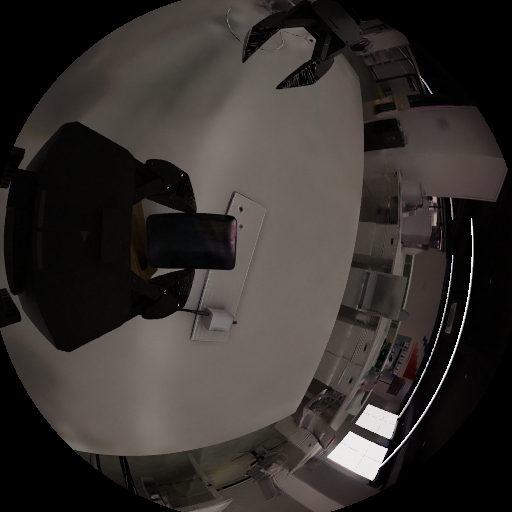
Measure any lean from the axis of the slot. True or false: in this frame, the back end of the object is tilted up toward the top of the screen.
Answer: False

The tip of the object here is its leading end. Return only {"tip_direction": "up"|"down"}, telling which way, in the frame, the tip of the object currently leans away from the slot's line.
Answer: {"tip_direction": "up"}

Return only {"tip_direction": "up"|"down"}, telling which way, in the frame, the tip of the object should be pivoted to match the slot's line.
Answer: {"tip_direction": "down"}
